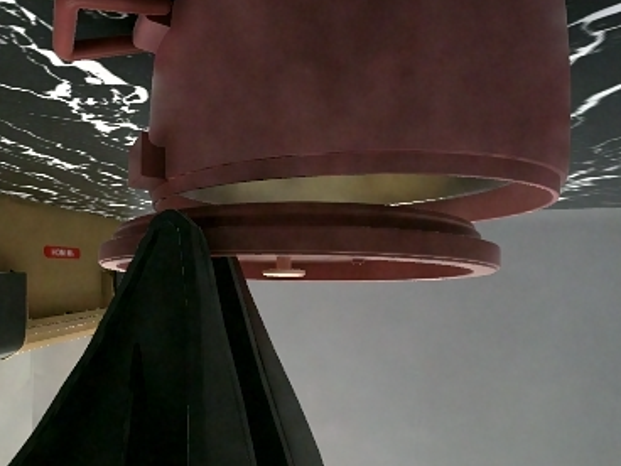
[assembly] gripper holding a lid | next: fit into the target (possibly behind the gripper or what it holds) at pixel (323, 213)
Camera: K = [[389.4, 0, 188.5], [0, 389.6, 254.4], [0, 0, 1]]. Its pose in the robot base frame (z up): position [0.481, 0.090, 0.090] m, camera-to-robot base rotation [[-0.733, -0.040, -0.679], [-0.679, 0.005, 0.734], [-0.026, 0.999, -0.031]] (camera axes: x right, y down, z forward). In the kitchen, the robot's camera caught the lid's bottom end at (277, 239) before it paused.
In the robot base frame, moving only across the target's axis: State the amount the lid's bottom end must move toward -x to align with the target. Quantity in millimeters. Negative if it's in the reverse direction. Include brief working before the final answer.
Move to the right ≈ 18.4 mm, along [-0.52, -0.85, 0.00]
Move further from the camera ≈ 2.7 mm, along [-0.85, 0.52, 0.00]
x: 18.4 × -0.52 + 2.7 × -0.85 = -11.9 mm
=> +11.9
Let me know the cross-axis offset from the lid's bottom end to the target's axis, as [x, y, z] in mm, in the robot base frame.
[-11.8, -14.4, 0.0]
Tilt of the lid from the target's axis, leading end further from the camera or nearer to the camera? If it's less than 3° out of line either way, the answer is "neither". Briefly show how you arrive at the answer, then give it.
If it were straight, the lid would be seen about 86° from end-on
It's seen about 82° from end-on
Its rear end leans 86 - 82 = 4° nearer to the camera, so its leading end points further from the camera
=> further
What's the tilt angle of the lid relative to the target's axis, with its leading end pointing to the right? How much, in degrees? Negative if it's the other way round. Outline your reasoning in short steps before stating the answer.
Leading end at (277, 239)
10 mm back along its center line: (277, 263)
If it were straight, that would be at (277, 263)
The difference has a component of 0.4 px to the right
At about 2.44 px/mm, that's 0.4 / 2.44 = 0.2 mm
Its rear end leans asin(0.2 / 10) = 1° that way, so its leading end points to the left
=> -1
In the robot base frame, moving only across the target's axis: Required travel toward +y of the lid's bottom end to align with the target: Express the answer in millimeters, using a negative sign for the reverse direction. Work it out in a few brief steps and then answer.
Move to the right ≈ 18.4 mm, along [-0.52, -0.85, 0.00]
Move further from the camera ≈ 2.7 mm, along [-0.85, 0.52, 0.00]
y: 18.4 × -0.85 + 2.7 × 0.52 = -14.2 mm
=> -14.2
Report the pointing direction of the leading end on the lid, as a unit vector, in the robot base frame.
[-0.05, 0.05, -1.00]
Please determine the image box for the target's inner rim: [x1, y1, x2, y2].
[156, 173, 552, 230]
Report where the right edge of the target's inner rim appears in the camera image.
(525, 211)
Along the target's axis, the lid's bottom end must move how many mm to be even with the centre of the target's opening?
11.1 mm
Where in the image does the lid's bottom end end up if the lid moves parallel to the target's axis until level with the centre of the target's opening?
(278, 213)
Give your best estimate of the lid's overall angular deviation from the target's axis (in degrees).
4
